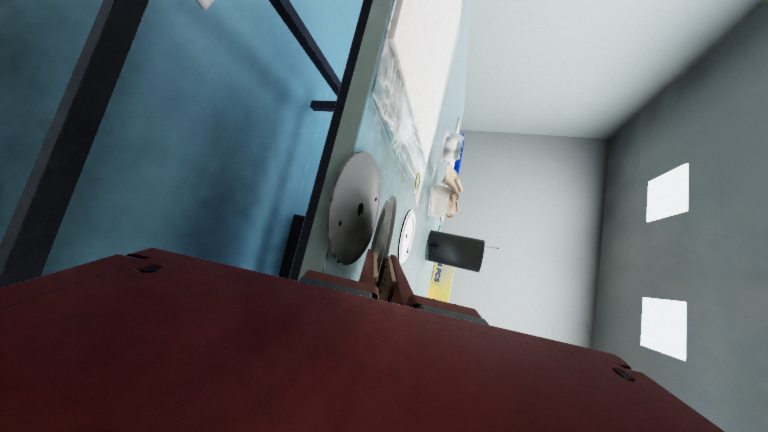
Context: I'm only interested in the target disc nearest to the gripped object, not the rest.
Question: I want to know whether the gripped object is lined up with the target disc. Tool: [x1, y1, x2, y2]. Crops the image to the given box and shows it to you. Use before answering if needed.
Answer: [220, 112, 540, 432]
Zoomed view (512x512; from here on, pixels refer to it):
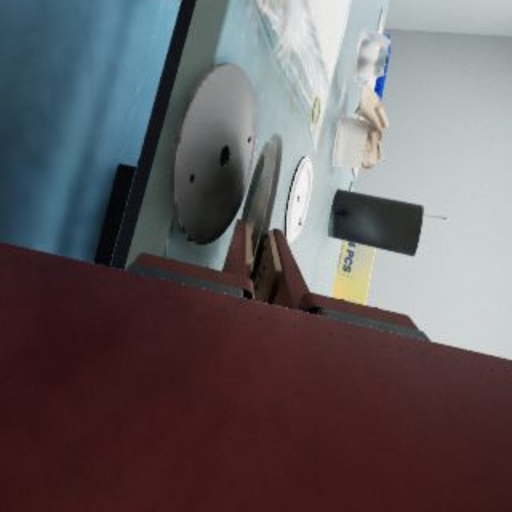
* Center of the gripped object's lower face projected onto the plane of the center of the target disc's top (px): [209, 215]

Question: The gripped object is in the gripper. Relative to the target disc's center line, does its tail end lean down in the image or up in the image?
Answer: Down
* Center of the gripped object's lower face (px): [245, 224]

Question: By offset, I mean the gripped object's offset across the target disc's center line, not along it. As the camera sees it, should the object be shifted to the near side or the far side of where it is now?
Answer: the far side

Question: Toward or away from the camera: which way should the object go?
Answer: Away from the camera
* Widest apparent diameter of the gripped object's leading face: 180 px
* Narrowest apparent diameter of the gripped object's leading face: 15 px
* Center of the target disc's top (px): [225, 156]
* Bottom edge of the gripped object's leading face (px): [223, 311]
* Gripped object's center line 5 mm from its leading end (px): [254, 226]
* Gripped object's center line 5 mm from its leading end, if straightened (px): [254, 226]

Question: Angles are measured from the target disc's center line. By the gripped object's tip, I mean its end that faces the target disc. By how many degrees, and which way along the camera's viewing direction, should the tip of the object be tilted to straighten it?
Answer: 23° away from the camera
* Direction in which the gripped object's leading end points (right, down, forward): [-0.96, -0.25, -0.09]
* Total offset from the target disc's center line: 0.0319 m
